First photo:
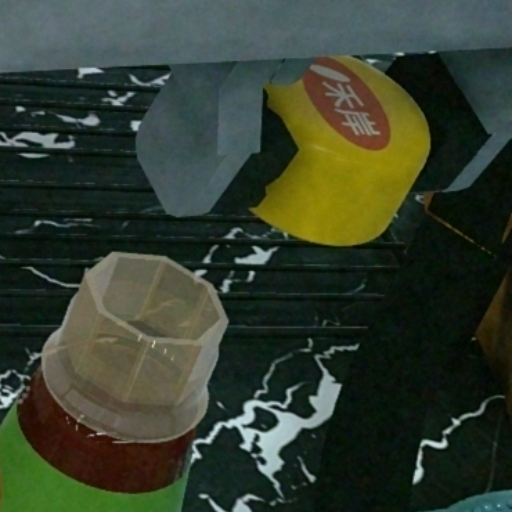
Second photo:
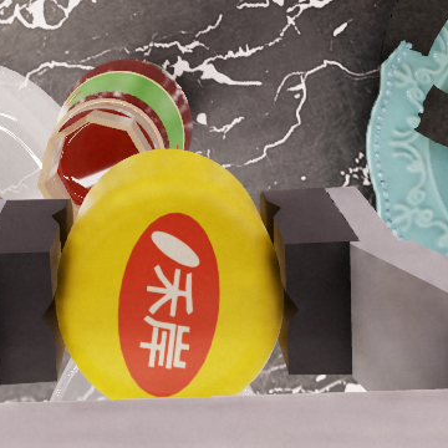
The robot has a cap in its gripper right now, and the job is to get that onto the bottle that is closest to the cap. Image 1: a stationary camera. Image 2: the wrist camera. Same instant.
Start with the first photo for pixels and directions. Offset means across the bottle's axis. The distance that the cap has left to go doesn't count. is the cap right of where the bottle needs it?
yes

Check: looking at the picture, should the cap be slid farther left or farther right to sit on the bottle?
Farther left

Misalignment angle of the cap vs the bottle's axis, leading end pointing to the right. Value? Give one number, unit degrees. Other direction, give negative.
-4

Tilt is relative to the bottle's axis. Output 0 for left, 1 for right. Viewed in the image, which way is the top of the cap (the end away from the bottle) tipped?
1

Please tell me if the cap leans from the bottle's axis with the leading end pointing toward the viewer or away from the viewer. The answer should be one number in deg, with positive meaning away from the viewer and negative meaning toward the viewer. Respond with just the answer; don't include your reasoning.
4

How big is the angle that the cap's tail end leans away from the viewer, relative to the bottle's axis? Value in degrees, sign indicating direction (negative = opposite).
-4

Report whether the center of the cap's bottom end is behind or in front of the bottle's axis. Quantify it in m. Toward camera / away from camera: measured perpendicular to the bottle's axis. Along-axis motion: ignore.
behind, 0.0065 m

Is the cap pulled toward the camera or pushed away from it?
pushed
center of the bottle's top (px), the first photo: [156, 297]
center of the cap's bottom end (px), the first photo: [302, 180]
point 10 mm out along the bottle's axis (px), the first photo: [174, 252]
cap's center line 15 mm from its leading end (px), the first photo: [340, 111]
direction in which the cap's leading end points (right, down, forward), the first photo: [-0.29, 0.69, 0.66]
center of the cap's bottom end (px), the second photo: [168, 245]
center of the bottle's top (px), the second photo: [96, 175]
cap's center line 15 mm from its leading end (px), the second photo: [169, 295]
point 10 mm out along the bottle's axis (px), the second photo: [89, 185]
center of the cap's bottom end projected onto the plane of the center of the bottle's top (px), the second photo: [167, 201]
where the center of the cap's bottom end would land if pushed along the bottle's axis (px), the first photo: [246, 311]
